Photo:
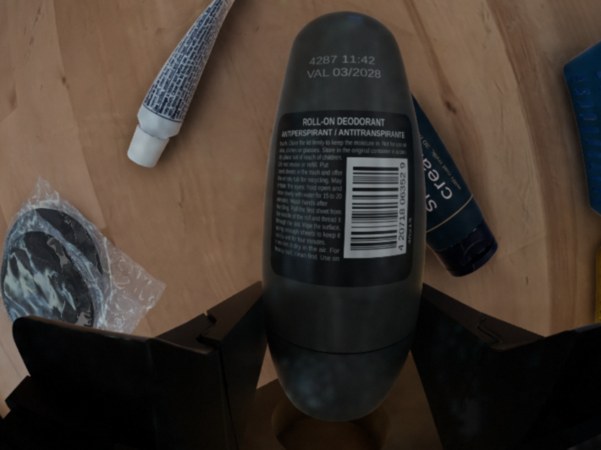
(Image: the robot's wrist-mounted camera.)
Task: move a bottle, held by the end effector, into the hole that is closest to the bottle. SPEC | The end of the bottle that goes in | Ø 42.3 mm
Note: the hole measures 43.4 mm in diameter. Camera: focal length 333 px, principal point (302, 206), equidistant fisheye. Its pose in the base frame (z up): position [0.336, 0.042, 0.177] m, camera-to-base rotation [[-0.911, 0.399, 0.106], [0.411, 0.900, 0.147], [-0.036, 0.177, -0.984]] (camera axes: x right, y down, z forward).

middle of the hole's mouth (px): (331, 420)
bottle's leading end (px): (336, 391)
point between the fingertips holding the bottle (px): (336, 292)
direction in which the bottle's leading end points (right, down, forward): [0.00, 0.99, 0.15]
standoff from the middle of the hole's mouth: 18.1 mm
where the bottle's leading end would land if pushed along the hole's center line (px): (330, 426)
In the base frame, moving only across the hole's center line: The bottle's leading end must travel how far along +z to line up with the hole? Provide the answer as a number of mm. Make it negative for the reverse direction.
-3.3
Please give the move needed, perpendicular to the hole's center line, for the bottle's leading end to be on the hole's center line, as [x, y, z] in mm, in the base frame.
[-0.5, 0.3, -3.3]
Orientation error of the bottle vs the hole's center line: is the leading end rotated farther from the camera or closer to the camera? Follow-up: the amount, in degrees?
closer, 1°
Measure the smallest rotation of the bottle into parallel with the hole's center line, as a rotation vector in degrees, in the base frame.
[-1, 1, -3]
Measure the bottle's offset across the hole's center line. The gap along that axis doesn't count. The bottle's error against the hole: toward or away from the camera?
Toward
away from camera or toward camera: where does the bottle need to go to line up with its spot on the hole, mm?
away from camera, 3.3 mm
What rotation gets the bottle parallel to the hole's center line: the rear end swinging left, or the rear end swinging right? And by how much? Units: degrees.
right, 3°
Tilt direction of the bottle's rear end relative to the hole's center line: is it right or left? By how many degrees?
left, 3°
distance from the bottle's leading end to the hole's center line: 3.3 mm
